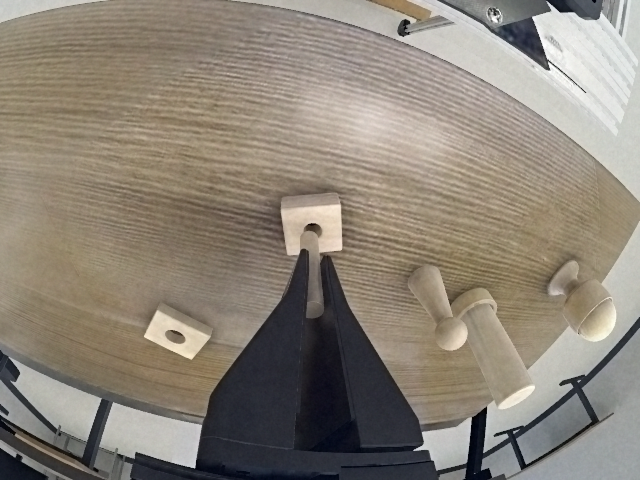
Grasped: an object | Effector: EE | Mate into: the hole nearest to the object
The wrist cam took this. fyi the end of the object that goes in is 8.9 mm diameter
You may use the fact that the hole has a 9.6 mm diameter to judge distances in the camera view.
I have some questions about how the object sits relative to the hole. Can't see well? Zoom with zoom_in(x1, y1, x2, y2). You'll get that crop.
zoom_in(260, 180, 360, 280)
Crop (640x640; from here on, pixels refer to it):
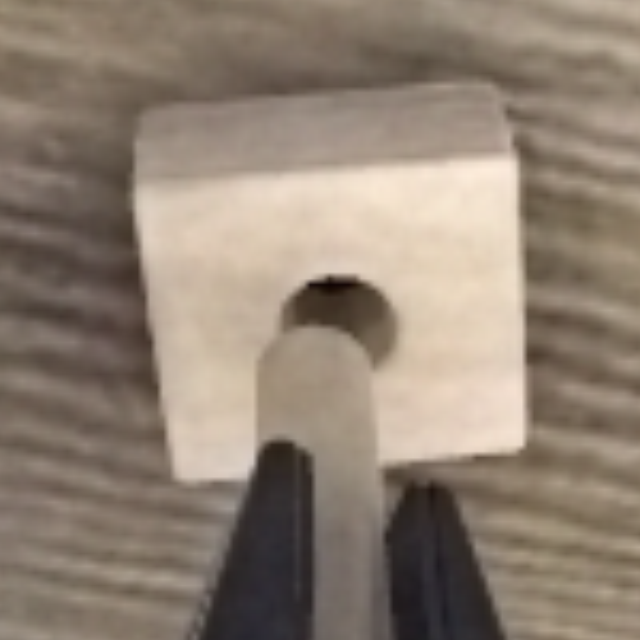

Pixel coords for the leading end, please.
(314,370)

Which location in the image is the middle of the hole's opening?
(337,332)

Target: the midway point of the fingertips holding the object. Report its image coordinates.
(335,531)

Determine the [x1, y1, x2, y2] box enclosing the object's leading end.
[256, 321, 371, 418]

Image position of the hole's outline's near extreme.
(333,279)

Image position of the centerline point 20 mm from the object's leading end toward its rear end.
(321,529)

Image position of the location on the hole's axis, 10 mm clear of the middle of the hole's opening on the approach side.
(343,399)

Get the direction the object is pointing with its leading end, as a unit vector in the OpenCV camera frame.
[-0.05, -0.54, 0.84]

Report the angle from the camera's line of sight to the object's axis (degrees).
32.6

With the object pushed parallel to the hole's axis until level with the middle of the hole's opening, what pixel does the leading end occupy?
(310,314)

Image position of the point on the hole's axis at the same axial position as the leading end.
(342,389)

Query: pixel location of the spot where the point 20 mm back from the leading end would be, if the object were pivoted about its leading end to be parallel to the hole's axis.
(325,528)

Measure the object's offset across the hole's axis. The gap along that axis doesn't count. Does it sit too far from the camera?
No.

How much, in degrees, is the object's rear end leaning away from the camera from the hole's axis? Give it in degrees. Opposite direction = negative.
0.2

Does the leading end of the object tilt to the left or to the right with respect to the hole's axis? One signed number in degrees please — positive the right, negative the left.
0.8
